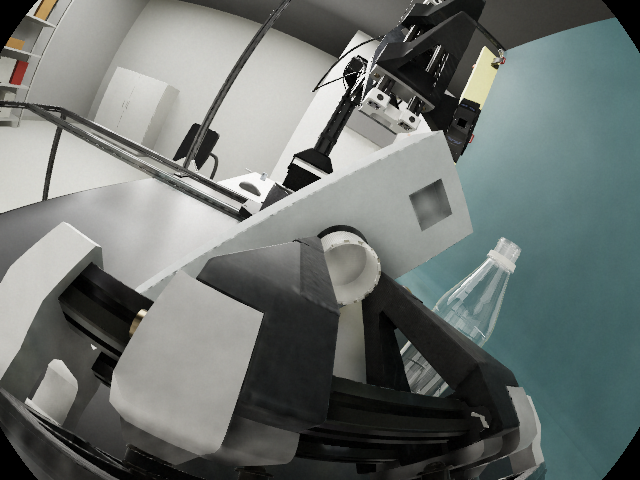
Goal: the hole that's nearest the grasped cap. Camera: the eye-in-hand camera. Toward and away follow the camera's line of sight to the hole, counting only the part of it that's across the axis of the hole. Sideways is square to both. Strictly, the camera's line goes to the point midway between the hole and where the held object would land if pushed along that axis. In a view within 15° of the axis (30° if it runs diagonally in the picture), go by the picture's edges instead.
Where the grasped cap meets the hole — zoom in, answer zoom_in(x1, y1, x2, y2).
zoom_in(270, 220, 390, 340)
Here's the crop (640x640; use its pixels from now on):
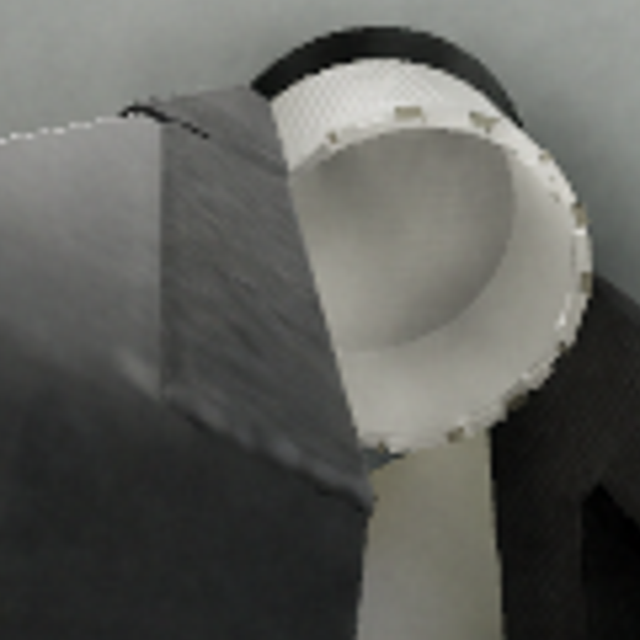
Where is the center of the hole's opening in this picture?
(371, 185)
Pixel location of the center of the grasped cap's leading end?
(369, 210)
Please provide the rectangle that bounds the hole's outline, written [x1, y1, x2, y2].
[208, 26, 528, 330]
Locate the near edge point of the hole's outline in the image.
(298, 46)
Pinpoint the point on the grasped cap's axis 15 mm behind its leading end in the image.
(406, 275)
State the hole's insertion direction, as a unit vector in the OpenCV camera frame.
[-0.12, -0.30, 0.95]
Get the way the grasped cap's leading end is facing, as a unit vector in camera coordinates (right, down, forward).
[-0.13, -0.29, 0.95]
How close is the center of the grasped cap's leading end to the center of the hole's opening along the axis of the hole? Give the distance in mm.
3 mm
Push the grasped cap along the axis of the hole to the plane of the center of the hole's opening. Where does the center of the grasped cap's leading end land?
(364, 200)
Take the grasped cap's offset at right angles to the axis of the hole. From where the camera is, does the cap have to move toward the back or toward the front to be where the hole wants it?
front
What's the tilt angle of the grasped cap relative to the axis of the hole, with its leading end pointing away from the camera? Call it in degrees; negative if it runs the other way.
0
